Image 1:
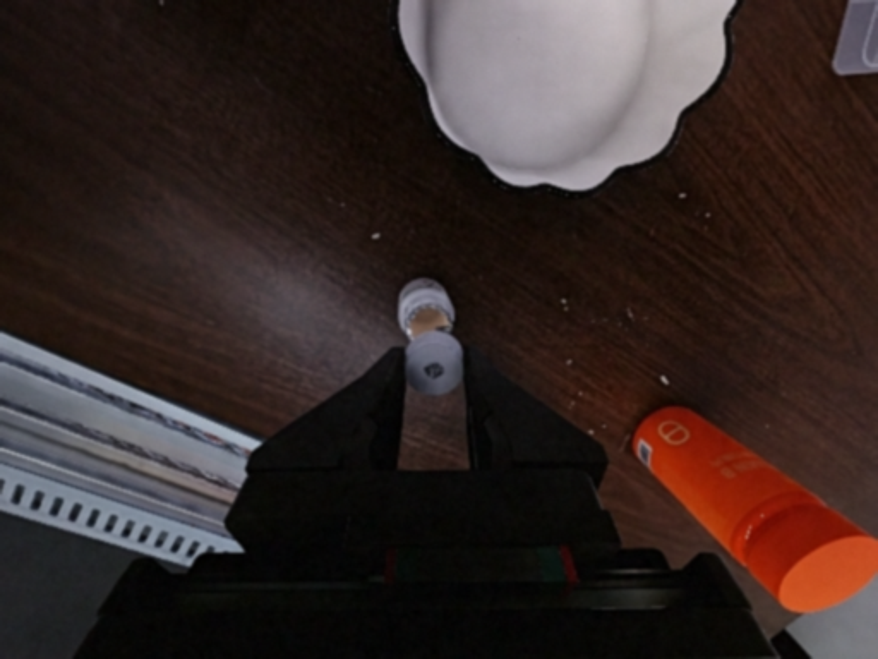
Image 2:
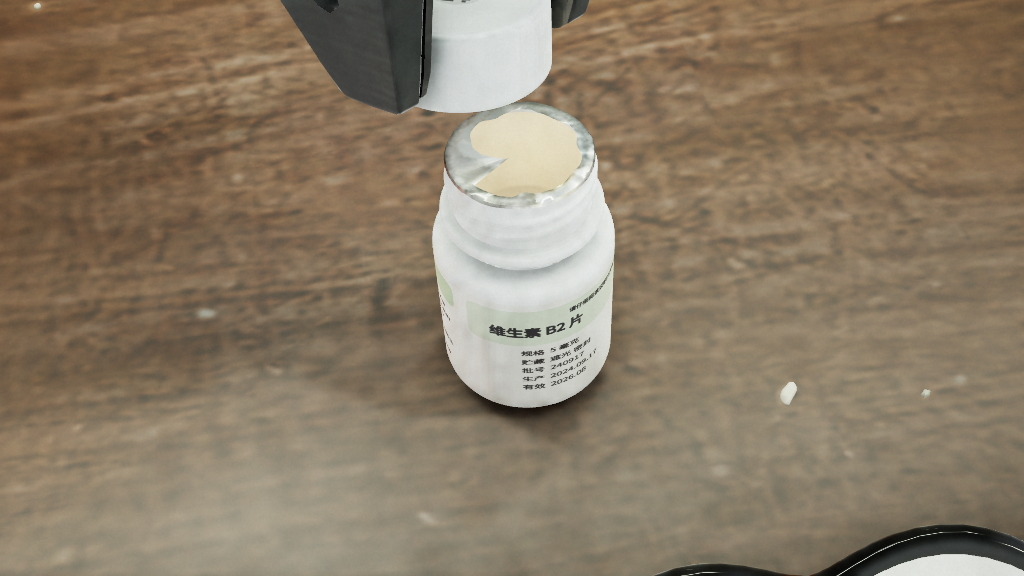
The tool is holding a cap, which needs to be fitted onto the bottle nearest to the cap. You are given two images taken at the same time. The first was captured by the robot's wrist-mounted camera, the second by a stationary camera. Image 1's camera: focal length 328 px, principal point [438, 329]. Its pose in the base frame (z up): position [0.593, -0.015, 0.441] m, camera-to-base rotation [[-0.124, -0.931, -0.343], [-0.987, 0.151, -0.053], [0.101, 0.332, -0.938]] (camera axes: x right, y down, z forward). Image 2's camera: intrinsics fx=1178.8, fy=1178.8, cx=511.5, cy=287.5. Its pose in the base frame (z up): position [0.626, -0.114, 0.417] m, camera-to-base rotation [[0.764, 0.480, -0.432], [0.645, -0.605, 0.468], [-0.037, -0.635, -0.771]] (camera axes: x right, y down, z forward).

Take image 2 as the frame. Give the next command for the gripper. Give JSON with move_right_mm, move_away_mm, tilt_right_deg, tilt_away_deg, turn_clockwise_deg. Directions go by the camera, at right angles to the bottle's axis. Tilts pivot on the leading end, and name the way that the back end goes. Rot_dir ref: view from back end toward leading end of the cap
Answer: {"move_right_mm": 7.4, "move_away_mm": -6.7, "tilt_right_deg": -2, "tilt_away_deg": -7, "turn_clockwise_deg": 0}
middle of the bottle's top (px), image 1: [429, 327]
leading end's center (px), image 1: [434, 356]
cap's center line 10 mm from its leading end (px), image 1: [434, 368]
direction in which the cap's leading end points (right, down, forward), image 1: [0.00, -0.40, 0.92]
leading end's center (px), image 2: [462, 61]
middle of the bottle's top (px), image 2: [519, 151]
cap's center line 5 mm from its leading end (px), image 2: [461, 31]
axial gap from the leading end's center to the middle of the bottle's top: 1.20 cm
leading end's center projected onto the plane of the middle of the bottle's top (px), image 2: [468, 123]
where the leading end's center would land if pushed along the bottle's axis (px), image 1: [432, 346]
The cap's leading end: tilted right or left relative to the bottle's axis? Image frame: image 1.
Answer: right
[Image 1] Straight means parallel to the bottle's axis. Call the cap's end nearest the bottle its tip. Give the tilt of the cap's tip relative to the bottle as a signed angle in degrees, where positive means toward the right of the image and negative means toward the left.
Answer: +6°
